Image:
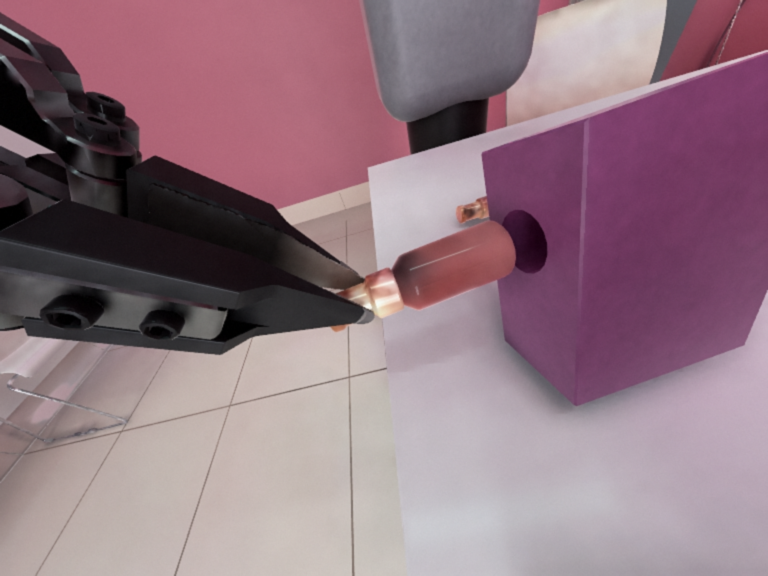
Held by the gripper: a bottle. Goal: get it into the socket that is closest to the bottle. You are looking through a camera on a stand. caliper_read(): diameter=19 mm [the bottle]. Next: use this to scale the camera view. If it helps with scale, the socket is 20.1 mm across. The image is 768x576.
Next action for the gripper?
Move the bottle 1.1 mm toward the bottom of the picture and 3.6 mm toward the viewer. Then slide it straight in.
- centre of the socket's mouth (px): (521, 242)
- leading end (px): (498, 247)
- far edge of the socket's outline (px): (504, 248)
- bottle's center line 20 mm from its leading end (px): (441, 269)
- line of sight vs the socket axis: 57°
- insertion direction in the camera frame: [0.94, -0.34, 0.00]
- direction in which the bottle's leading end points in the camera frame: [0.93, -0.36, 0.01]
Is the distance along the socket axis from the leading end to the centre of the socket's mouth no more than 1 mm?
no
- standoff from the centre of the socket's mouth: 5.0 mm
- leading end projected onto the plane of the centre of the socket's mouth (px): (513, 241)
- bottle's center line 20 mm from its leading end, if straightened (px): (440, 268)
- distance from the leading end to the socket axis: 3.8 mm
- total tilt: 1°
